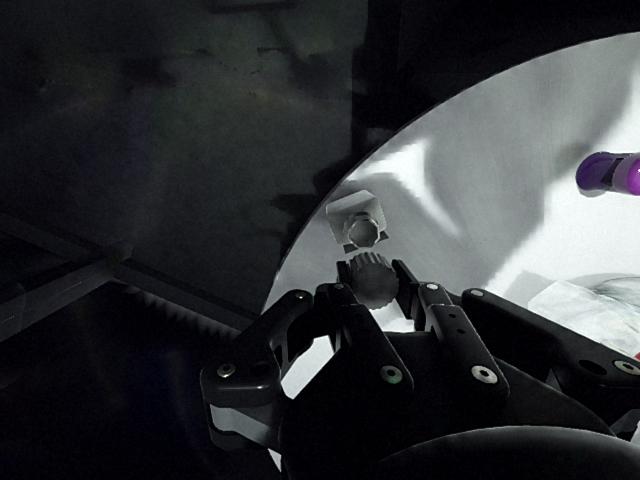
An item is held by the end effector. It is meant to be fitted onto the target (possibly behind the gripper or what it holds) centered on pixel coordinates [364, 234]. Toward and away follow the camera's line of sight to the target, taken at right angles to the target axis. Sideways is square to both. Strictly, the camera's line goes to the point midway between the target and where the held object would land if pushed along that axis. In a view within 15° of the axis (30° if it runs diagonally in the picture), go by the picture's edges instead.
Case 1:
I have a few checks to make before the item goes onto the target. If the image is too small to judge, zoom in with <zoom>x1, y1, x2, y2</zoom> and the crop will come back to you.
<zoom>290, 180, 410, 300</zoom>
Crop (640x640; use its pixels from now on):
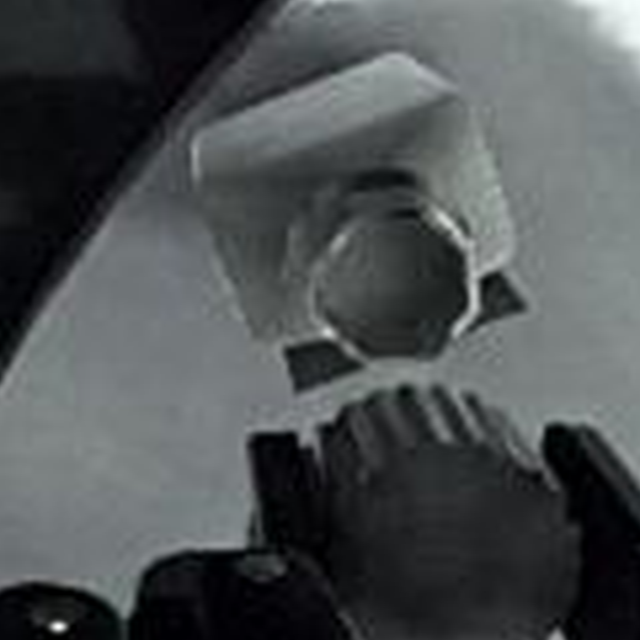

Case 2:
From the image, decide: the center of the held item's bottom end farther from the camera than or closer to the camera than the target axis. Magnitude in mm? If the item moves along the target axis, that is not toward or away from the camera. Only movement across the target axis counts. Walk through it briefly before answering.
Leading end at (413, 503), target at (396, 290)
Gap along the axis ≈ 48.8 mm
Pushed straight on, it lands at (360, 371)
Its miss has a component of 58.6 px farther from the camera
Scale that way ≈ 5.89 px/mm
Offset = 58.6 / 5.89 = 9.9 mm
=> farther, 9.9 mm

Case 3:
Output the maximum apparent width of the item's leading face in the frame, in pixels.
264 px

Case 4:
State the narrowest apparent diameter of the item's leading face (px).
235 px

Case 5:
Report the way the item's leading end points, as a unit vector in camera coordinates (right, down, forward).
[-0.01, -0.30, 0.95]

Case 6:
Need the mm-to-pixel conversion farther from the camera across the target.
6.0

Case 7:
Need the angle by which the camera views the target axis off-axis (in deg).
19°

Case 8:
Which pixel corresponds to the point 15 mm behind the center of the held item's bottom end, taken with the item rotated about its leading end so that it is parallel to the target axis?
(435, 559)
